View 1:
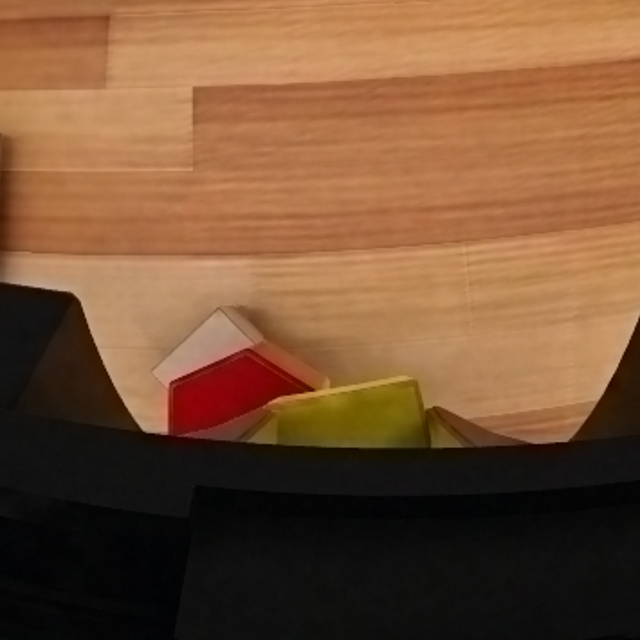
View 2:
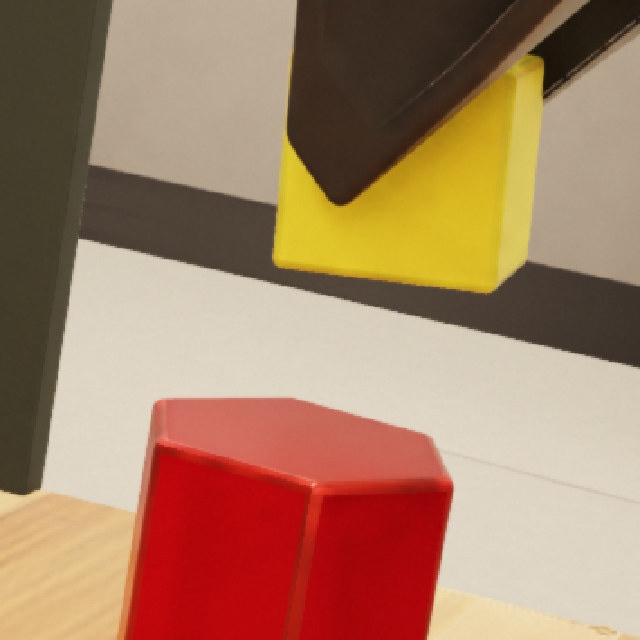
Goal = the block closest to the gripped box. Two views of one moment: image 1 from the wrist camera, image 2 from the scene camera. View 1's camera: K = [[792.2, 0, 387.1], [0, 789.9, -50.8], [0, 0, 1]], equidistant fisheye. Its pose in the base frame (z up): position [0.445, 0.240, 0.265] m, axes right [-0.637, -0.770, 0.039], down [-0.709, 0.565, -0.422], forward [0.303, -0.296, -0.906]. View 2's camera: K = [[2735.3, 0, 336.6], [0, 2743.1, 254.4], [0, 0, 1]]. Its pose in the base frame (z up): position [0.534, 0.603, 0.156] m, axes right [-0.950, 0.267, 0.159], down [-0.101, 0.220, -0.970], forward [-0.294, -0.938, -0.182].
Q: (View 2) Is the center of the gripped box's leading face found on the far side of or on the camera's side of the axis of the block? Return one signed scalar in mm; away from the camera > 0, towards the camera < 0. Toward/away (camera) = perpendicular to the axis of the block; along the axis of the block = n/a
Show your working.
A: View 2: leading end at (402, 267), block at (300, 436)
View 1: leading end at (355, 451), block at (243, 432)
Let g be the gap along the axis, d the offset away from view 2's camera, and s the offset to the right in view 2
s ≈ 9.5 mm
In view 2 it looks 24.4 mm out along the axis: 0.97 g + 0.25 d = 24.4
In view 1 it looks -11.1 mm out along the axis: 0.22 g - 0.83 d + 0.52 s = -11.1
Solving: g = 18.9 mm, d = 24.3 mm
So: +24.3
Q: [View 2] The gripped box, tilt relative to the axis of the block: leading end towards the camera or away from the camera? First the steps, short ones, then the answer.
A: If it were straight, the gripped box would be seen about 79° from end-on
It's seen about 81° from end-on
Its rear end leans 81 - 79 = 2° away from the camera, so its leading end points towards the camera
So: towards
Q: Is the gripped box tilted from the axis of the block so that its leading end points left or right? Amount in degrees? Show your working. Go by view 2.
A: Leading end at (402, 267)
10 mm back along its center line: (409, 192)
If it were straight, that would be at (414, 193)
The difference has a component of 5.4 px left
At about 7.51 px/mm, that's 5.4 / 7.51 = 0.7 mm
Its rear end leans asin(0.7 / 10) = 4° that way, so its leading end points right
So: right, 4°
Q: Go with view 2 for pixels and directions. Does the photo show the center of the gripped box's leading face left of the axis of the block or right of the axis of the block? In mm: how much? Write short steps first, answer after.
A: Leading end at (402, 267), block at (300, 436)
Gap along the axis ≈ 19.0 mm
Pushed straight on, it lands at (379, 403)
Its miss has a component of 72.6 px right
Scale that way ≈ 7.65 px/mm
Offset = 72.6 / 7.65 = 9.5 mm
So: right, 9.5 mm
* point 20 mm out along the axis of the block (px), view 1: (230, 447)
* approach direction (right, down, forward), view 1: [-0.04, 0.42, 0.91]
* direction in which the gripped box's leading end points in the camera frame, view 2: [-0.09, 0.98, 0.15]
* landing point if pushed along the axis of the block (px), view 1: (355, 436)
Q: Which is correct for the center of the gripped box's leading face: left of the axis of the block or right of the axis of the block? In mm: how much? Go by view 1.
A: right, 26.2 mm
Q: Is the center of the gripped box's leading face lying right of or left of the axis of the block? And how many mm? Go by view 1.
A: right, 26.2 mm
